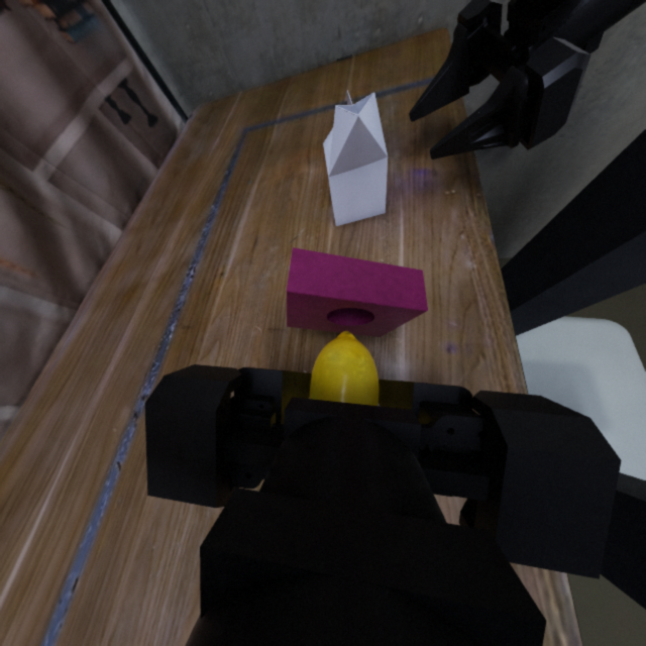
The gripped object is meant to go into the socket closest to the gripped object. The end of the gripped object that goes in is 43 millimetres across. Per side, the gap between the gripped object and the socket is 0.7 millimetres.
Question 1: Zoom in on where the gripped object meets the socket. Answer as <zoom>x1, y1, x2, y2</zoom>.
<zoom>270, 280, 410, 420</zoom>
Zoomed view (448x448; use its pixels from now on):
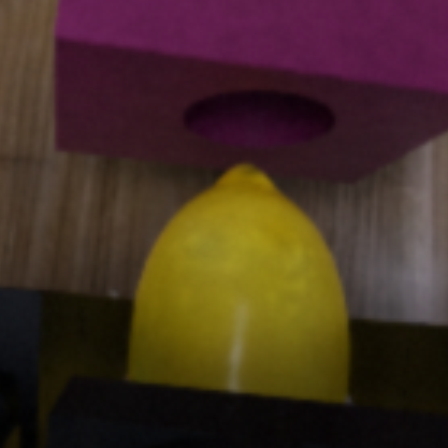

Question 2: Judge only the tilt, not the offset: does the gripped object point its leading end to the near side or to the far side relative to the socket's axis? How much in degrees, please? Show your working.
If it were straight, the gripped object would be seen about 72° from end-on
It's seen about 74° from end-on
Its rear end leans 74 - 72 = 2° to the far side, so its leading end points to the near side
Answer: 2° to the near side

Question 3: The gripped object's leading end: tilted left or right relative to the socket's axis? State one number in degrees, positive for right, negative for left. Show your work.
Leading end at (246, 163)
50 mm back along its center line: (237, 342)
If it were straight, that would be at (242, 342)
The difference has a component of 4.6 px left
At about 3.77 px/mm, that's 4.6 / 3.77 = 1.2 mm
Its rear end leans asin(1.2 / 50) = 1° that way, so its leading end points right
Answer: 1

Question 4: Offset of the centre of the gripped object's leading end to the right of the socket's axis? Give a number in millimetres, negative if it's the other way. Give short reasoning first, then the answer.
Leading end at (246, 163), socket at (257, 122)
Gap along the axis ≈ 11.6 mm
Pushed straight in, it lands at (246, 126)
Its miss has a component of 10.4 px left
Scale that way ≈ 3.4 px/mm
Offset = 10.4 / 3.4 = 3.1 mm
Answer: -3.1

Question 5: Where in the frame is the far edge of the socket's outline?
(256, 147)

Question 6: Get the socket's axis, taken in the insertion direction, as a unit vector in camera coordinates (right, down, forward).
[0.06, -0.94, 0.34]

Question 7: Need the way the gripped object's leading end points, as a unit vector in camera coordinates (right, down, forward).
[0.08, -0.95, 0.31]

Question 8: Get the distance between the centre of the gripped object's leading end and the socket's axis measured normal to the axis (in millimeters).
5.1
